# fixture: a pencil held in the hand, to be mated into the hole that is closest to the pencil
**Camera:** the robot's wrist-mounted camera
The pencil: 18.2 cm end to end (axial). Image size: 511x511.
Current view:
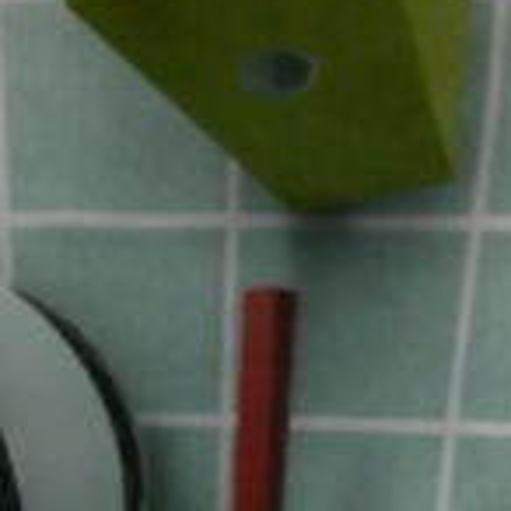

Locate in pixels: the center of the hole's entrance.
x=279, y=74
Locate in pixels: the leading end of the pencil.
x=269, y=294
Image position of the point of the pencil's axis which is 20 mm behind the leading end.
x=260, y=448
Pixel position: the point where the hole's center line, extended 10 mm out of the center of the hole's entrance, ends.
x=274, y=166
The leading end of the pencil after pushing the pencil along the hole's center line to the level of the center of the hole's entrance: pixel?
x=280, y=82
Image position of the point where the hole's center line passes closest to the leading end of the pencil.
x=268, y=291
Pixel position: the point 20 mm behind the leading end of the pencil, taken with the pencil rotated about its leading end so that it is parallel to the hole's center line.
x=261, y=448
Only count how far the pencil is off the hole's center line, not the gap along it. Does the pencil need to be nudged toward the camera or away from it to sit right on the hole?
Toward it
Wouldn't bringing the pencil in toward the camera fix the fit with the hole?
Yes
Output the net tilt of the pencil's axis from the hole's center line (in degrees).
1 deg
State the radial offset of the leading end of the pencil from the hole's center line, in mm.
1.6 mm
